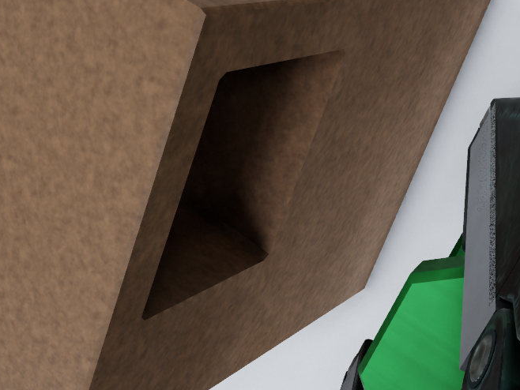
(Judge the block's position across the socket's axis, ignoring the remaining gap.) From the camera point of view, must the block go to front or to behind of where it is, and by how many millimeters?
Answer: To front, 1.7 mm
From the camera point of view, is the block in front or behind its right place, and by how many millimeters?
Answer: Behind, 1.7 mm
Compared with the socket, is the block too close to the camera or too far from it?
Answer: Too far
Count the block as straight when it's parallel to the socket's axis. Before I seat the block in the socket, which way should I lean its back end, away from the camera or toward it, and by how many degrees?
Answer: Toward the camera, by 7 degrees.
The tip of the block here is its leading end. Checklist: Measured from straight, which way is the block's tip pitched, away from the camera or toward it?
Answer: The tip is pitched 7° toward the camera.
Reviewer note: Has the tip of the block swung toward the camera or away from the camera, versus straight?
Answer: The tip has swung 7° toward the camera.
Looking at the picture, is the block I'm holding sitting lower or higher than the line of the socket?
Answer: higher
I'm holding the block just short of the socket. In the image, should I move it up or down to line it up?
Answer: down
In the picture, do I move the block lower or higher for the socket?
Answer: Move it lower in the picture.
